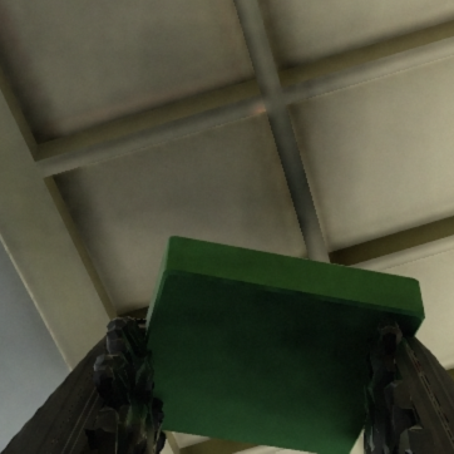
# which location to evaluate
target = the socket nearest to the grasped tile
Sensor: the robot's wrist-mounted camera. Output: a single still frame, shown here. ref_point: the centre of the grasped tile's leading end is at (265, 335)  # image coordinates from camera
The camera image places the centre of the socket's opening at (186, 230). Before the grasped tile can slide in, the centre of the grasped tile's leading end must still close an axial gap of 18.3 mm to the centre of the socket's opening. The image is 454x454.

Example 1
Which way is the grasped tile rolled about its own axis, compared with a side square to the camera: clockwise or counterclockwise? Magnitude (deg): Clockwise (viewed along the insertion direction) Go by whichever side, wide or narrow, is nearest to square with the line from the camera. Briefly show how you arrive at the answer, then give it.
Across its leading end, its midline runs from (146, 315) to (380, 354)
Square to the camera, that would run from (145, 334) to (386, 336)
So it's rolled about 14° clockwise
Answer: 14 deg clockwise

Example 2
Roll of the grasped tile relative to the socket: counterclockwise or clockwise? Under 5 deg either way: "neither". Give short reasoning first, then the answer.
Across its leading end, its midline runs from (146, 315) to (380, 354)
Matched to the socket, that would run from (150, 352) to (385, 317)
So it's rolled about 28° clockwise
Answer: Clockwise

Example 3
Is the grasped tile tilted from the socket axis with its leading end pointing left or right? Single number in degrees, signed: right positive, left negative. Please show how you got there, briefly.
Leading end at (265, 335)
10 mm back along its center line: (265, 420)
If it were straight, that would be at (280, 413)
The difference has a component of 15.8 px left
At about 10.22 px/mm, that's 15.8 / 10.22 = 1.5 mm
Its back end leans asin(1.5 / 10) = 9° that way, so its leading end points right
Answer: 9

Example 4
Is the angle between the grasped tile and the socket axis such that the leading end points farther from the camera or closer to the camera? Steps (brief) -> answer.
Leading end at (265, 335)
10 mm back along its center line: (265, 420)
If it were straight, that would be at (280, 413)
The difference has a component of 6.2 px farther from the camera
At about 6.8 px/mm, that's 6.2 / 6.8 = 0.9 mm
Its back end leans asin(0.9 / 10) = 5° that way, so its leading end points closer to the camera
Answer: Closer
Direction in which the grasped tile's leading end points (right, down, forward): [0.02, -0.57, 0.82]
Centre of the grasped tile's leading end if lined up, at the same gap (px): (198, 342)
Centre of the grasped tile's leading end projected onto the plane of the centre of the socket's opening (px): (244, 224)
